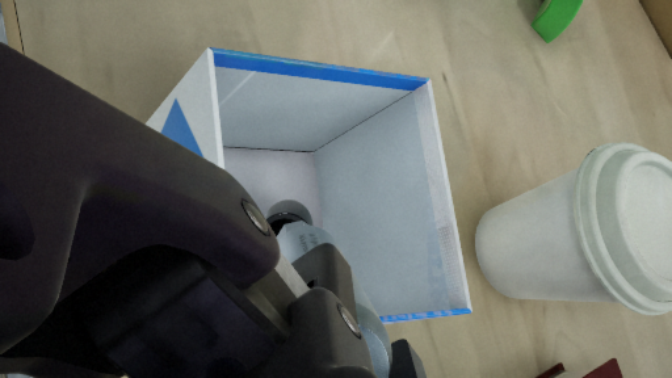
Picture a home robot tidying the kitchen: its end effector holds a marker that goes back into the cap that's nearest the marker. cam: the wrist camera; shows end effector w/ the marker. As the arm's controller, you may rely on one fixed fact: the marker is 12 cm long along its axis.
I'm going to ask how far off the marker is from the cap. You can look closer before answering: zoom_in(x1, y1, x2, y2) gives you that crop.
zoom_in(220, 150, 360, 290)
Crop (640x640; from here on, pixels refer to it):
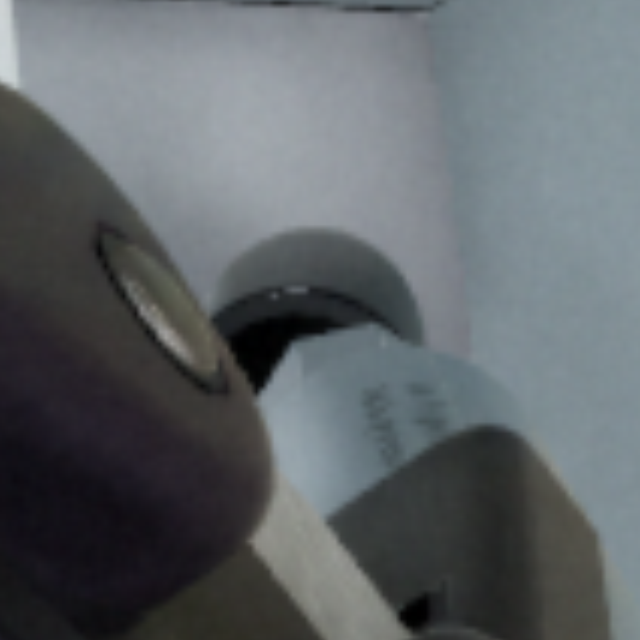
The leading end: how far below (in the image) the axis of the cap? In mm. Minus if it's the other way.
-4.1
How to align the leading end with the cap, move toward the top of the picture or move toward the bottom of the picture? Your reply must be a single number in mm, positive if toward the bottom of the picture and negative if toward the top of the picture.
4.1
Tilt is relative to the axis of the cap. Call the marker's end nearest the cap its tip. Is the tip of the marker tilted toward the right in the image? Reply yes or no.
no
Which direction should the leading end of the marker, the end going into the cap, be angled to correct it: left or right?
right
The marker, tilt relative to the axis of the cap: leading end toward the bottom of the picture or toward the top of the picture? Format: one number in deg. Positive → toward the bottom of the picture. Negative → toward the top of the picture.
3
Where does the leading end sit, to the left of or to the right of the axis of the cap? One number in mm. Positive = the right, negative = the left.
5.6
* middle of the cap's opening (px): (296, 416)
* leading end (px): (356, 426)
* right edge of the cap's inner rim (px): (403, 415)
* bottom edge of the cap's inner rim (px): (297, 519)
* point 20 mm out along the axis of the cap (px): (284, 476)
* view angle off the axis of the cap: 14°
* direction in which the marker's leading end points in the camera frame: [-0.11, -0.11, 0.99]
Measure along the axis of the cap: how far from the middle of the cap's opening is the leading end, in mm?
Hard to tell when looking along the axis: probably 8 to 34 mm. A side view would settle it.
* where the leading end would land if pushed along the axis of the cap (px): (362, 369)
